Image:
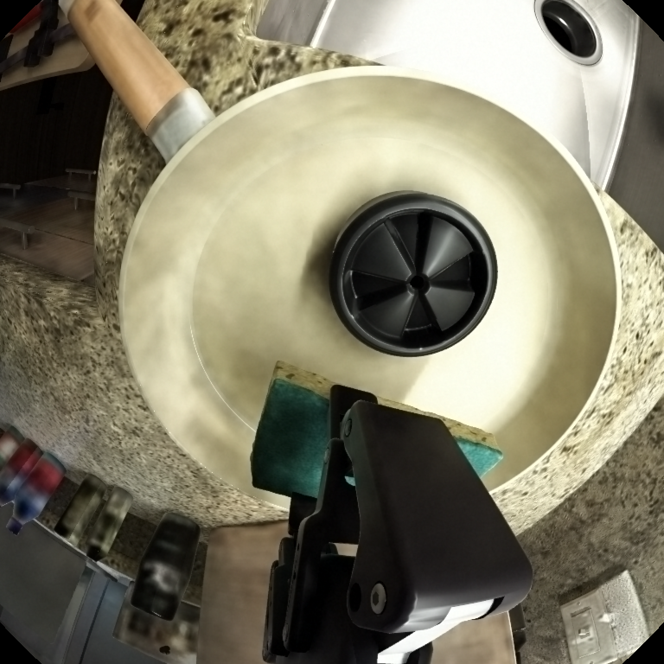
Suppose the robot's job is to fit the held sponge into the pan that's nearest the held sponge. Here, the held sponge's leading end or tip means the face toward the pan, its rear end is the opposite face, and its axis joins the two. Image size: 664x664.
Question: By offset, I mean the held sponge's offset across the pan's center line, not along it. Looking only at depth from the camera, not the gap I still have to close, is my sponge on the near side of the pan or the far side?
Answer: It's on the far side.
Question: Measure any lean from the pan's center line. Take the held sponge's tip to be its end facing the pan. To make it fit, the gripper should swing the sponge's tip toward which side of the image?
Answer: Left
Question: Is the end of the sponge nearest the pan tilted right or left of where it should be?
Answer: right
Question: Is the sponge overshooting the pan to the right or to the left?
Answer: left
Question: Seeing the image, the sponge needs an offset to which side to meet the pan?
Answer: The right
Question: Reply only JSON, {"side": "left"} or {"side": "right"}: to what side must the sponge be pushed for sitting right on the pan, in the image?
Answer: {"side": "right"}
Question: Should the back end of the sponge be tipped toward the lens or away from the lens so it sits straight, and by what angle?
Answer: Away from the lens, 7.1°
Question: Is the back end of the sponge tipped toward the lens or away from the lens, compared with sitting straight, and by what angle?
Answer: Toward the lens, 7.1°
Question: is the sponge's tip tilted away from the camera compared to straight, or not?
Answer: yes
